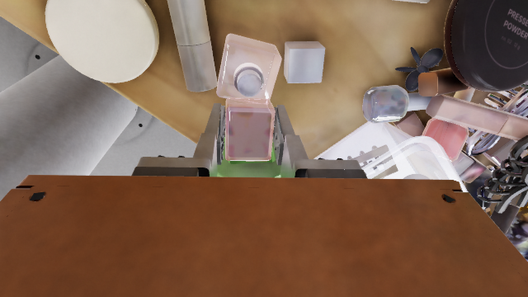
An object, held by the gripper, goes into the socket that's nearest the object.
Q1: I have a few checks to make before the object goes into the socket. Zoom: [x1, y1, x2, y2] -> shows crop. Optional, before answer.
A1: [180, 70, 300, 190]
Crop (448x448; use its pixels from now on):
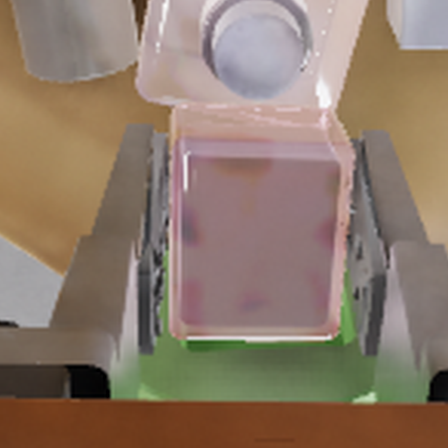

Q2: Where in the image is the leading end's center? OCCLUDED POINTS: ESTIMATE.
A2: [250, 310]

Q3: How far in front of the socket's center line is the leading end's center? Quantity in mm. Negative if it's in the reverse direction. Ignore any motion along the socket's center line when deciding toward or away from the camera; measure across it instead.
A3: 9.2

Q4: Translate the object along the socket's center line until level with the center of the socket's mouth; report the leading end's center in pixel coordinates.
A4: [251, 335]

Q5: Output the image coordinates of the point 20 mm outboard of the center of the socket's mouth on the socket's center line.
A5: [262, 208]

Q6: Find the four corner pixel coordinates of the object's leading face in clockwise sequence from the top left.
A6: [168, 280], [321, 282], [340, 344], [168, 342]

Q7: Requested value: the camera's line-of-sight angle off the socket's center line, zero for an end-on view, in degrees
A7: 57.1

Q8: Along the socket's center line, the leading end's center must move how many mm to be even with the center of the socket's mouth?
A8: 5.1 mm

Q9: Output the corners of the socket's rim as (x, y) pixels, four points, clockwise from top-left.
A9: [182, 271], [340, 265], [356, 344], [180, 352]

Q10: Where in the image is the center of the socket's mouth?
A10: [265, 306]

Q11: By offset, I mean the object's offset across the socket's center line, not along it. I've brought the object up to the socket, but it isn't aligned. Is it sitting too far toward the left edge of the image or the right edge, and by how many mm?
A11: The left edge, 2.7 mm

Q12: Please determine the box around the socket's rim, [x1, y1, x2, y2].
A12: [180, 265, 356, 352]

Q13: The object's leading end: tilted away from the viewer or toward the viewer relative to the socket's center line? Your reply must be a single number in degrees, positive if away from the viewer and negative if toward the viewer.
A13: -7.4

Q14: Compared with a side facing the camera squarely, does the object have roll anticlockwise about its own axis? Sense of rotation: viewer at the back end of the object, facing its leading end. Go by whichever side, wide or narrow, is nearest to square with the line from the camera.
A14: Yes

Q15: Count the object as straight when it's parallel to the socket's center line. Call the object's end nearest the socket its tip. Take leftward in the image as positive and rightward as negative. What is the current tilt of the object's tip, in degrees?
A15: 4.3°

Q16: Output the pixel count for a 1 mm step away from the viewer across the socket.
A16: 3.0

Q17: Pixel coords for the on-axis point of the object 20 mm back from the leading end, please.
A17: [256, 200]

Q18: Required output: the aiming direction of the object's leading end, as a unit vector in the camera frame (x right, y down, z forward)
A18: [-0.07, 0.91, 0.42]
